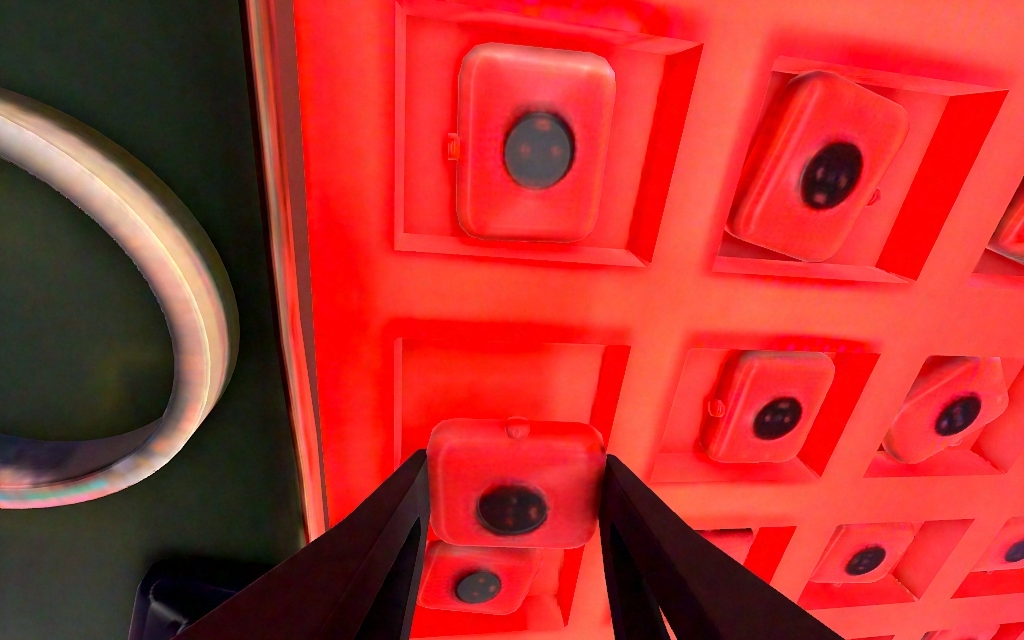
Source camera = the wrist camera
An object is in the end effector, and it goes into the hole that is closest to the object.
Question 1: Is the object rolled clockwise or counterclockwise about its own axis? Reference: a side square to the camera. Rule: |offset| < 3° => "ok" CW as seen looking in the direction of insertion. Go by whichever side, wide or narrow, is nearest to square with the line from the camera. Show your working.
Across its leading end, its midline runs from [432, 471] to [598, 476]
Square to the camera, that would run from [432, 472] to [598, 475]
So it's rolled about 1° clockwise
Answer: ok

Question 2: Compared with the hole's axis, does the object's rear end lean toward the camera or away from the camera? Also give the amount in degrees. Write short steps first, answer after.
Leading end at [515, 473]
10 mm back along its center line: [514, 505]
If it were straight, that would be at [521, 505]
The difference has a component of 0.8 px toward the camera
At about 3.2 px/mm, that's 0.8 / 3.2 = 0.2 mm
Its rear end leans asin(0.2 / 10) = 1° that way, so its leading end points away from the camera
Answer: 1° toward

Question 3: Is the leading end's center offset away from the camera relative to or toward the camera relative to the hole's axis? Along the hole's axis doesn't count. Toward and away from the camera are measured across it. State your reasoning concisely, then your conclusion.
Leading end at [515, 473], hole at [508, 418]
Gap along the axis ≈ 15.4 mm
Pushed straight in, it lands at [507, 434]
Its miss has a component of 14.7 px away from the camera
Scale that way ≈ 2.91 px/mm
Offset = 14.7 / 2.91 = 5.1 mm
Answer: away

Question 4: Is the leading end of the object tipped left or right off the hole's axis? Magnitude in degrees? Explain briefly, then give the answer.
Leading end at [515, 473]
10 mm back along its center line: [514, 505]
If it were straight, that would be at [521, 505]
The difference has a component of 6.6 px left
At about 4.39 px/mm, that's 6.6 / 4.39 = 1.5 mm
Its rear end leans asin(1.5 / 10) = 9° that way, so its leading end points right
Answer: 9° right

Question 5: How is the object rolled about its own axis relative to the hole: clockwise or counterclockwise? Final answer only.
counterclockwise

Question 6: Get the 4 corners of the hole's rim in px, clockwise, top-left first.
[393, 336], [632, 344], [598, 483], [393, 487]

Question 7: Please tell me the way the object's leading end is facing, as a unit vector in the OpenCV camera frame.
[0.02, -0.41, 0.91]

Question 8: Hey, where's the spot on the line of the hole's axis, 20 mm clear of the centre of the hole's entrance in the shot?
[519, 470]
